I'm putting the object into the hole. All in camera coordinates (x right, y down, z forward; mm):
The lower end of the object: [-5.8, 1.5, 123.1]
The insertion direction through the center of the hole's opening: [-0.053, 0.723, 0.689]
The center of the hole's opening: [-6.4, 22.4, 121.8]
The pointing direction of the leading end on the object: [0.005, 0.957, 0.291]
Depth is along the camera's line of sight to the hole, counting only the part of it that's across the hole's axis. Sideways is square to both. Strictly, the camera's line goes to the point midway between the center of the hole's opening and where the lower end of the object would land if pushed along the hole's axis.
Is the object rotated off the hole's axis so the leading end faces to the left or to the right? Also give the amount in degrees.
Right, 3°
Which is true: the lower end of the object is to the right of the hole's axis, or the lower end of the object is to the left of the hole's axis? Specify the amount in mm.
Right, 0.1 mm
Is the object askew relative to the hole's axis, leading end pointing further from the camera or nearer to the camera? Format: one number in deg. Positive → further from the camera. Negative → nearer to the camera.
-27
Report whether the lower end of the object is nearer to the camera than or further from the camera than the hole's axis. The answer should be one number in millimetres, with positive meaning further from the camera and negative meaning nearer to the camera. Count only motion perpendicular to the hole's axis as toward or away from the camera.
15.4
